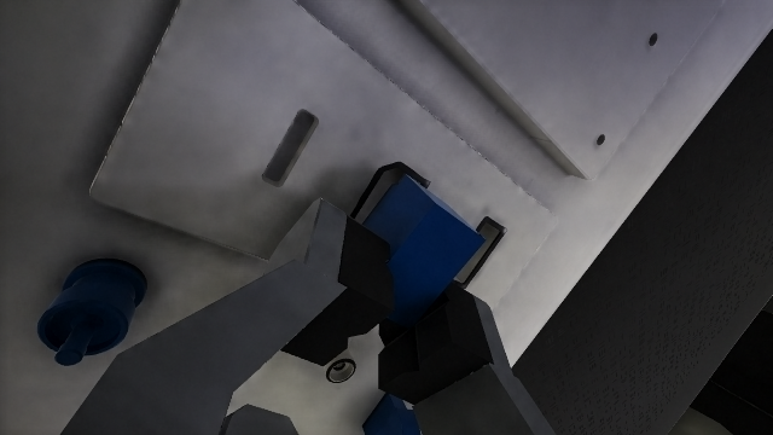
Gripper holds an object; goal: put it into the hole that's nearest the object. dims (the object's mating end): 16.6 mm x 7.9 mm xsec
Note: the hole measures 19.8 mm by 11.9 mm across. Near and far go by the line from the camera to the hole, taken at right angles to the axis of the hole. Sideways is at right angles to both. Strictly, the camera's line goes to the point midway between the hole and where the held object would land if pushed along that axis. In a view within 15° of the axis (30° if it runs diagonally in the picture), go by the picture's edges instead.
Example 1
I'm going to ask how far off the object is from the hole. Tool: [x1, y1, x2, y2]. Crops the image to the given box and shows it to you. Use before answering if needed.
[290, 140, 480, 330]
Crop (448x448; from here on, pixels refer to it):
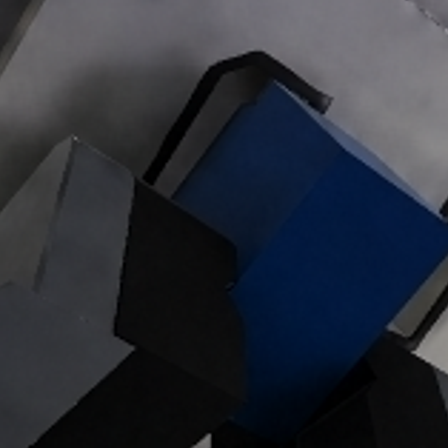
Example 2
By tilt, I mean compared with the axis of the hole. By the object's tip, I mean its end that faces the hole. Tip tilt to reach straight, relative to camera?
9.7° toward the camera.
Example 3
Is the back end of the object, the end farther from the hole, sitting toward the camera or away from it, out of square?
Toward the camera
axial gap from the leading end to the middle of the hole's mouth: 5 mm
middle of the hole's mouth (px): x=227, y=158
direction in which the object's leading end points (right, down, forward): [-0.20, -0.37, 0.91]
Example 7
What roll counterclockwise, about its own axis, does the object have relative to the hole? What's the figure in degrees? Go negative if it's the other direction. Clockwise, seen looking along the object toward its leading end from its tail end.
-2.9
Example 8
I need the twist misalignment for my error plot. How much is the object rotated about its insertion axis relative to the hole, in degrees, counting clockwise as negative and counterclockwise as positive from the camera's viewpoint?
-2.9°
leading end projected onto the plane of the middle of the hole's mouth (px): x=216, y=157
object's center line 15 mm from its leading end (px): x=270, y=237
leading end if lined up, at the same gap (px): x=244, y=175
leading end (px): x=233, y=173
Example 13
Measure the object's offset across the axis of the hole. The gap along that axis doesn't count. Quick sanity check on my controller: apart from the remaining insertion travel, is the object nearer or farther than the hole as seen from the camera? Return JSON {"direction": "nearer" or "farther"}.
{"direction": "nearer"}
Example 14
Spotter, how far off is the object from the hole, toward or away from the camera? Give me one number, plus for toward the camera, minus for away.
+1 mm
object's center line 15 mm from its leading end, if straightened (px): x=302, y=240
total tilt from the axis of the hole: 11.6°
